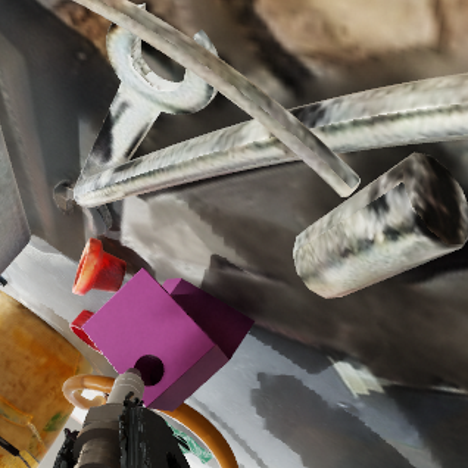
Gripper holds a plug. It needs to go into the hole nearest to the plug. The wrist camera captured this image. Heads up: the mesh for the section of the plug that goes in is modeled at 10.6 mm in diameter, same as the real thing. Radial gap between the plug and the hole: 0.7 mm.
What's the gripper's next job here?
Swing the plug's rear end 29° toward the top of the picture and 22° to the far side, pivoting on its leading end. Shift the plug 3.4 mm toward the top of the picture and 1.3 mm to the near side. Then push it straight in.
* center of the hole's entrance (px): [148, 370]
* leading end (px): [133, 374]
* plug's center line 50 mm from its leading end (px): [104, 464]
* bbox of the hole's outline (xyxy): [133, 354, 164, 386]
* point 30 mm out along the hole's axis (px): [120, 358]
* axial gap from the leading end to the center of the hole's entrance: 10.7 mm
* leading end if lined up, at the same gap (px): [139, 366]
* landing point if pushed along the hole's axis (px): [142, 377]
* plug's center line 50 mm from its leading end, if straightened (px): [68, 352]
